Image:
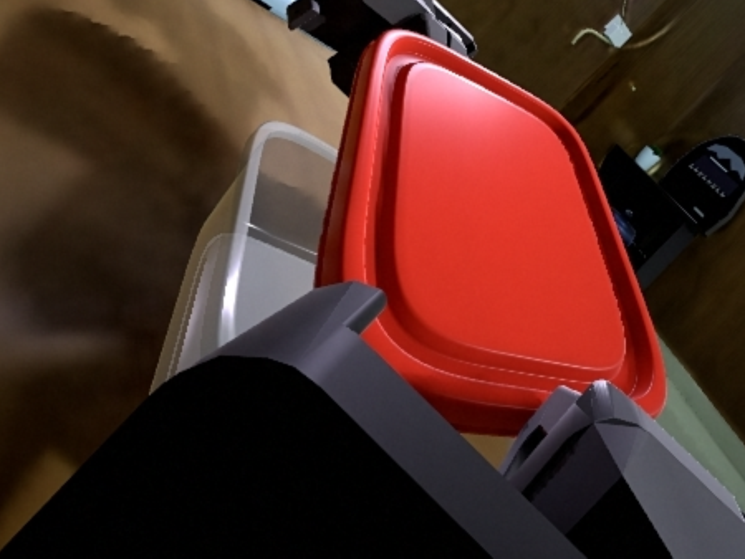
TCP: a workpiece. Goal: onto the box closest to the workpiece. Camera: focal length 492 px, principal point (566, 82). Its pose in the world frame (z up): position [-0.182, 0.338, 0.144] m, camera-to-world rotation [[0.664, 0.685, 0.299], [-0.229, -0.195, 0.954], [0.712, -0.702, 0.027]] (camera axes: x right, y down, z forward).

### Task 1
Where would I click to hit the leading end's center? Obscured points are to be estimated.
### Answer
(496, 199)
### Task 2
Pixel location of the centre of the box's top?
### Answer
(385, 272)
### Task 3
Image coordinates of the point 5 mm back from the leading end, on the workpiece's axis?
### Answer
(505, 191)
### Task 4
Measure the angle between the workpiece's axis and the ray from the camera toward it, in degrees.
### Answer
56
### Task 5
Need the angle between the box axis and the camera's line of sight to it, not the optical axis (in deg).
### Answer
63
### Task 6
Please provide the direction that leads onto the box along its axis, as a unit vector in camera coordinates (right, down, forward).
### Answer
[-0.71, 0.70, -0.03]
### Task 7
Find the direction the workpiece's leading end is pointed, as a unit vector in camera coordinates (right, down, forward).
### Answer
[-0.65, 0.68, 0.32]
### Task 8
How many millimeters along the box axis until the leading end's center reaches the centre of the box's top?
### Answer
50.8 mm
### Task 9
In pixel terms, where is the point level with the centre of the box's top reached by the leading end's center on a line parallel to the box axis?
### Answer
(398, 296)
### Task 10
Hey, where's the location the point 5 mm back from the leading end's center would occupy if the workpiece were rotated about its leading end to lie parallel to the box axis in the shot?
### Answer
(506, 190)
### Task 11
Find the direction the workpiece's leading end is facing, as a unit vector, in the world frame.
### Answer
[0.13, 0.32, -0.94]
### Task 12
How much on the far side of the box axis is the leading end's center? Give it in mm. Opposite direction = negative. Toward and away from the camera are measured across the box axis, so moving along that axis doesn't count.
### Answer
-5.1
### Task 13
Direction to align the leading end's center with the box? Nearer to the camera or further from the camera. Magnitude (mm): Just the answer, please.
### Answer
5.1 mm further
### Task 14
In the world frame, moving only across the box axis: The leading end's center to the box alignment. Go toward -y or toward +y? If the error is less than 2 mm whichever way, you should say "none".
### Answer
+y
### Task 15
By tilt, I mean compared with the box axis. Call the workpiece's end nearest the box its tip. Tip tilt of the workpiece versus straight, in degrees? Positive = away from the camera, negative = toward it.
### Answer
+20°
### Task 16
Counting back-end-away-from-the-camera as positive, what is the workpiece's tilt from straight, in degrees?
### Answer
-20 degrees
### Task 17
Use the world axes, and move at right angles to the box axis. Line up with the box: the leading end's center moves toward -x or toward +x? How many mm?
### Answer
7.9 mm -x
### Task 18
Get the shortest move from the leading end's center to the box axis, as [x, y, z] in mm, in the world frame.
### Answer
[-7.9, 8.3, 0.0]
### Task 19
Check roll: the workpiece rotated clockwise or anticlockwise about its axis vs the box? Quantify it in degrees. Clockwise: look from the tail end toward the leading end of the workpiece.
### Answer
1° clockwise
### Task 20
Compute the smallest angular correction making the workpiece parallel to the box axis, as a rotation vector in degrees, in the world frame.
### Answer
[-19, 8, 0]
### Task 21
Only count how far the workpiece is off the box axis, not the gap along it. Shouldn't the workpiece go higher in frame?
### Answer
Yes
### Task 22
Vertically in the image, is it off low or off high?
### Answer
Low
